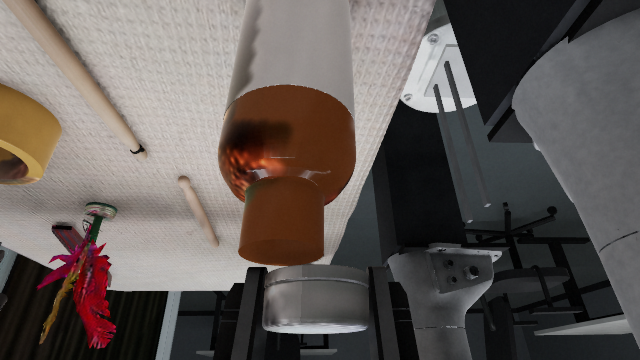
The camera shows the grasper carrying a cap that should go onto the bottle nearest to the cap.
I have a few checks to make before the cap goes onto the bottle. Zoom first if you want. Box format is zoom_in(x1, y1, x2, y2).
zoom_in(170, 70, 460, 360)
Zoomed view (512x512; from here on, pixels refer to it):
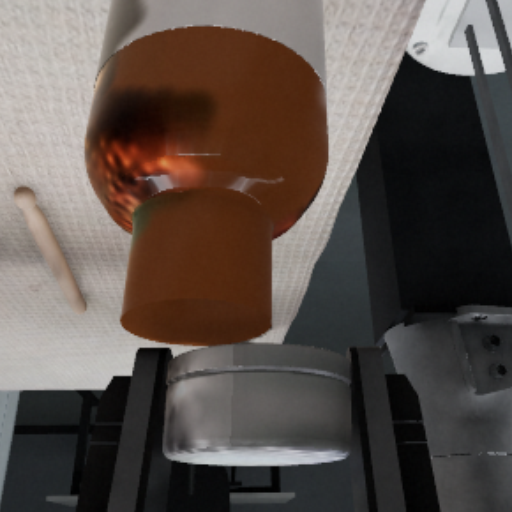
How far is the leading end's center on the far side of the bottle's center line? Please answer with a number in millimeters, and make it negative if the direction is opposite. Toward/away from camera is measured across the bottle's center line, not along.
2.4
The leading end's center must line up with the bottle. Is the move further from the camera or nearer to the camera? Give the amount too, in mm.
nearer, 2.4 mm
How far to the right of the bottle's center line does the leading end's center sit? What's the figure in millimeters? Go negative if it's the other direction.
14.3
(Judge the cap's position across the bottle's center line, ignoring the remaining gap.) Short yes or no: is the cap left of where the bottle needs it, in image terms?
No
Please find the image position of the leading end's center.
(259, 366)
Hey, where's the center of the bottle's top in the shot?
(196, 324)
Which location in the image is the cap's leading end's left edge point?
(168, 365)
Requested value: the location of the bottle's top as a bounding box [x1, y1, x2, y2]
[119, 298, 272, 345]
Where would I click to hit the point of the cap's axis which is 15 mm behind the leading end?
(259, 437)
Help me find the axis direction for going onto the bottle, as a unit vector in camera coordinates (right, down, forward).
[-0.02, -0.87, 0.50]
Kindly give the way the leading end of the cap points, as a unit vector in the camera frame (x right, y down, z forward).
[0.00, -0.88, 0.48]
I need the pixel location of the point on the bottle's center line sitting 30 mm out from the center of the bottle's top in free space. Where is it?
(190, 469)
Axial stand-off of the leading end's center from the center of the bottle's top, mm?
8.7 mm
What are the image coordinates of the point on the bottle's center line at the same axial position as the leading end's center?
(195, 363)
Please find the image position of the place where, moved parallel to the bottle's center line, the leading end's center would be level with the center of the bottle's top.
(259, 328)
